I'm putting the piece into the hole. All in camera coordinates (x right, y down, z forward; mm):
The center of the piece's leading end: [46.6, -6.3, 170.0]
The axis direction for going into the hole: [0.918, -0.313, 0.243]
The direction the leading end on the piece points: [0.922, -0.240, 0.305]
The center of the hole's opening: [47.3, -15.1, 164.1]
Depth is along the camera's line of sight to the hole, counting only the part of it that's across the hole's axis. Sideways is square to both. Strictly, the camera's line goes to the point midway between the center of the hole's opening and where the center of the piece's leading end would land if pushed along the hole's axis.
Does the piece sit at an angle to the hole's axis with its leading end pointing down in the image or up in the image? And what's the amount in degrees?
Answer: Down, 4 deg
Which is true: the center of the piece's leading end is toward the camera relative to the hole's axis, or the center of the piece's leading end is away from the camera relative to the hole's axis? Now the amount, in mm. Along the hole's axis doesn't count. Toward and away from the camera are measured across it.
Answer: Away, 6.8 mm
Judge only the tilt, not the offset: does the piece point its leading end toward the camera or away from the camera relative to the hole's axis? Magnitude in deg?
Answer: Away, 4 deg
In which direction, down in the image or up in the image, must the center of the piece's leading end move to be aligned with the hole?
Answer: Up
